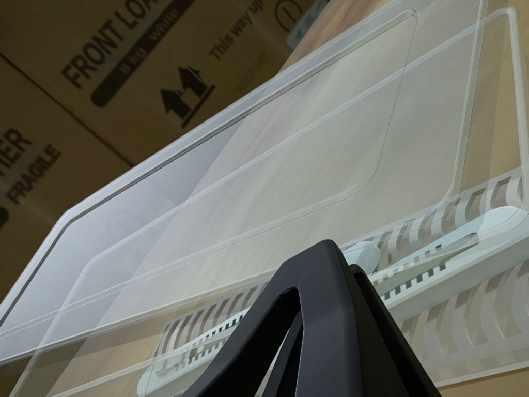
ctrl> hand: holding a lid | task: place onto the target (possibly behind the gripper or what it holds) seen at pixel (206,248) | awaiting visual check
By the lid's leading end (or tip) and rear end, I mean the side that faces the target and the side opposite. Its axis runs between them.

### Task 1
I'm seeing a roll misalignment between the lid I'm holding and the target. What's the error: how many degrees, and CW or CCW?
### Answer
6° CW

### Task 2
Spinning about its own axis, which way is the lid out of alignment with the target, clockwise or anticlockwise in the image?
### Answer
It's out clockwise.

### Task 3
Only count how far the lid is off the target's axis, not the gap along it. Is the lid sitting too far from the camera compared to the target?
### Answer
No

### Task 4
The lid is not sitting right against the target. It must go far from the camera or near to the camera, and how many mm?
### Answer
Far from the camera, by 7.0 mm.

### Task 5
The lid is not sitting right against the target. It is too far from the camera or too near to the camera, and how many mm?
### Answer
Too near to the camera, by 7.0 mm.

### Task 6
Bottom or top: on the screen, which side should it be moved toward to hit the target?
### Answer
top
